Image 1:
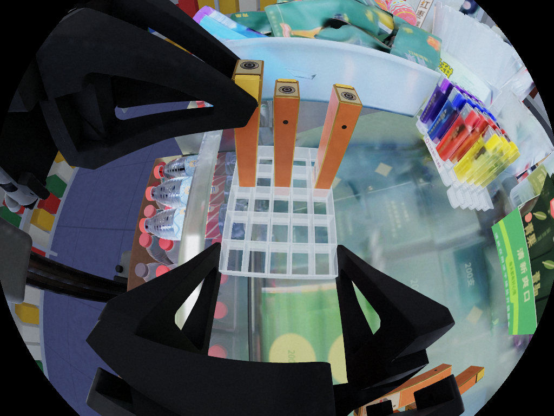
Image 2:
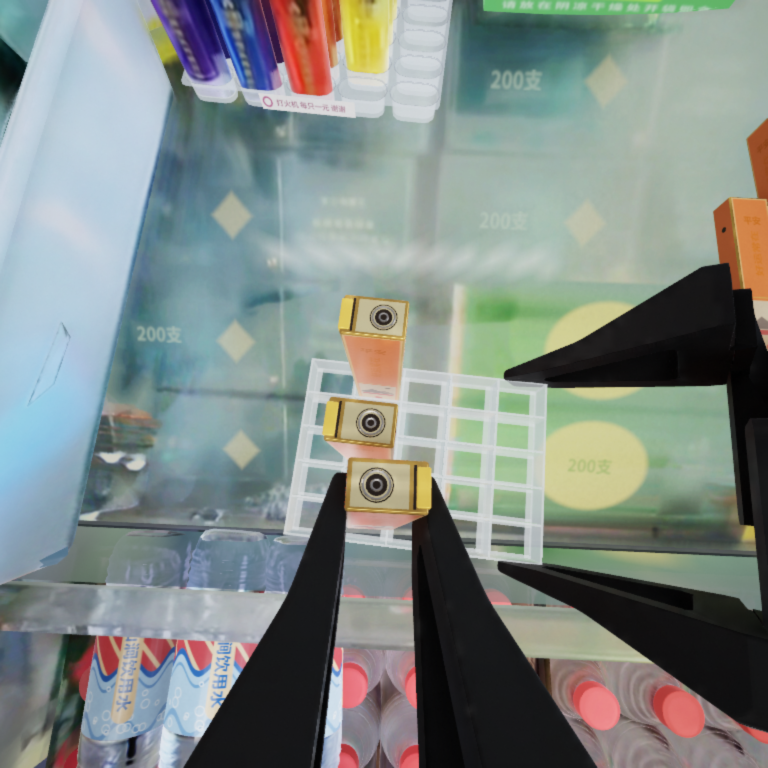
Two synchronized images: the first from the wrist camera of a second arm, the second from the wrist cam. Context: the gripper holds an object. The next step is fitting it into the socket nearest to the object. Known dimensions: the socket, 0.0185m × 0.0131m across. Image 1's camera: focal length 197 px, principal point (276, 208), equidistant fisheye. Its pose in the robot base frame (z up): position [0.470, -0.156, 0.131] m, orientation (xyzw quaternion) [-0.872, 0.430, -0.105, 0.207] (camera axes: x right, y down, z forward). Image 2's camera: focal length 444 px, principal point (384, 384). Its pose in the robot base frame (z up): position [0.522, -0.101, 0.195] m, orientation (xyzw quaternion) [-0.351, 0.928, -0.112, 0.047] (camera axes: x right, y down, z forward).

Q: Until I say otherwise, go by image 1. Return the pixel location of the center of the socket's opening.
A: (243, 174)
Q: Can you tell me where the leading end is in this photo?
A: (247, 176)
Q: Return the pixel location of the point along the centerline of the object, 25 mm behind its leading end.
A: (247, 154)
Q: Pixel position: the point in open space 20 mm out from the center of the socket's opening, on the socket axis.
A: (238, 156)
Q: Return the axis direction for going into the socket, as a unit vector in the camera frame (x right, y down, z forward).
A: [0.00, 0.45, 0.89]
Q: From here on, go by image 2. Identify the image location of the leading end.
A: (370, 513)
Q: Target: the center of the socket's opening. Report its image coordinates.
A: (362, 523)
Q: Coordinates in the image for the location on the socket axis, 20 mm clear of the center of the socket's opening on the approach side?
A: (359, 527)
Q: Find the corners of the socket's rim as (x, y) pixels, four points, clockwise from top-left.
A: (340, 502), (388, 508), (384, 544), (336, 538)
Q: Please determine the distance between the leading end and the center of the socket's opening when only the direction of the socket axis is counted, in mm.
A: 1.5
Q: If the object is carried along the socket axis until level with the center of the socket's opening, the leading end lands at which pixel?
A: (370, 513)
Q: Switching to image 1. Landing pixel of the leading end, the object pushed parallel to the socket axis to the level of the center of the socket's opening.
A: (248, 177)
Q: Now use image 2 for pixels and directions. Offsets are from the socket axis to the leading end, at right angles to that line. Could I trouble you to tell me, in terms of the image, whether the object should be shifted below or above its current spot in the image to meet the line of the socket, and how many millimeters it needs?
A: Below, 3.6 mm
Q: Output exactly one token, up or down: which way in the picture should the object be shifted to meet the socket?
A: down
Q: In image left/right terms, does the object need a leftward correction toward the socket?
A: Yes
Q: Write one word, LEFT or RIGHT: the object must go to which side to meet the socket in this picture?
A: LEFT
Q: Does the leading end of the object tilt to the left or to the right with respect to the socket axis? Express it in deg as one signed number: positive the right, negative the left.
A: -5
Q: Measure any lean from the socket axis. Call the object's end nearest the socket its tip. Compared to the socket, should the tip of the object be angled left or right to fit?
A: Right.
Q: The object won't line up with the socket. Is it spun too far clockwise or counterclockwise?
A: It's spun 4° too far counterclockwise.
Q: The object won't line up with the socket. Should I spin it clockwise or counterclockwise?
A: Spin it 4° clockwise.
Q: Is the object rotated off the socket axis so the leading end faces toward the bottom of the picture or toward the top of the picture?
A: down
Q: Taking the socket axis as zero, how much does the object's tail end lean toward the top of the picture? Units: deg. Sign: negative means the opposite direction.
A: 6
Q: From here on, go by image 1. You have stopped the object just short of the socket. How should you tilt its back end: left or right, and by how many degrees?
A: Left, 5°
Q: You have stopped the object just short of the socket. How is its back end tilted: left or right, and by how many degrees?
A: Right, 5°
